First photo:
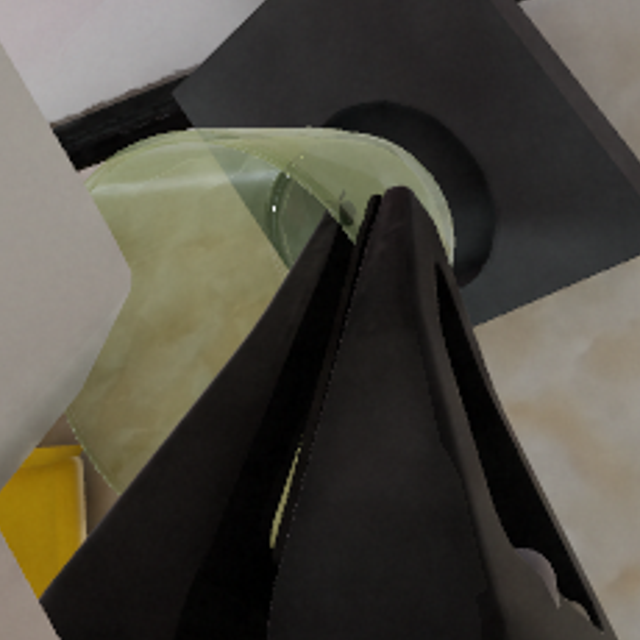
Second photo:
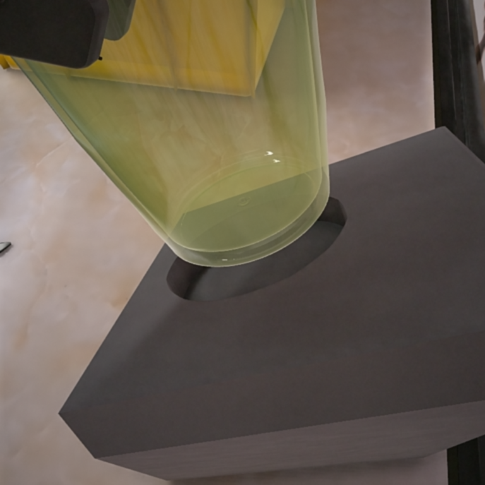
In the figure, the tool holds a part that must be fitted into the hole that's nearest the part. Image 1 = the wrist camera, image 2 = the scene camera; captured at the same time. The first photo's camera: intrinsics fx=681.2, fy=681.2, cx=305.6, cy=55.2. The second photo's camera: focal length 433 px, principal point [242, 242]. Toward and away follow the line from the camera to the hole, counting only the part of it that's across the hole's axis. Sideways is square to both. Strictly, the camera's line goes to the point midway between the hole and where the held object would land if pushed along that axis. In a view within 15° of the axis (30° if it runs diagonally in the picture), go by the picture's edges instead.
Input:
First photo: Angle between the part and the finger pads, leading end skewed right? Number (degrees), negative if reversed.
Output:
4
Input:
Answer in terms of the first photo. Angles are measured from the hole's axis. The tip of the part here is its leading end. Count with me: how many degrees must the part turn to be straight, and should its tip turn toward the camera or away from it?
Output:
13 degrees, toward the camera.
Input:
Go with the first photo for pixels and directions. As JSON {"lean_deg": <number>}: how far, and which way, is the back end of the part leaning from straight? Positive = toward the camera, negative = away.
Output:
{"lean_deg": 13}
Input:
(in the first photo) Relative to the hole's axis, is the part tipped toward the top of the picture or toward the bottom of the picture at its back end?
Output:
up
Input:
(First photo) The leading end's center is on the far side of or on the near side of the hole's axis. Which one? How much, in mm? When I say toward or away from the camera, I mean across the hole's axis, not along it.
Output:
far side, 11.1 mm
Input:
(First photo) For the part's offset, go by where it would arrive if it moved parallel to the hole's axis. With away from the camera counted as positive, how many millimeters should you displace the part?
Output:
-11.1 mm
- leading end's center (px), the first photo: [358, 229]
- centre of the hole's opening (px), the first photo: [391, 202]
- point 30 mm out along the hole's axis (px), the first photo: [346, 243]
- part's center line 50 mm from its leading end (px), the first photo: [289, 279]
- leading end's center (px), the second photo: [246, 208]
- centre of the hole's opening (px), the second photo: [253, 240]
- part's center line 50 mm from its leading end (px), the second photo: [192, 79]
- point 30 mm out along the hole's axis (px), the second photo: [219, 163]
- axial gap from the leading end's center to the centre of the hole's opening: 8.1 mm
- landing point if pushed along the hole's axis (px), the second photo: [254, 227]
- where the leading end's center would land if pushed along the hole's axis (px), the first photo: [369, 219]
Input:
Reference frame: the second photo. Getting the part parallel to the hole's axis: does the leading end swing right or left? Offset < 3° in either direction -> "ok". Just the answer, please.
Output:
ok
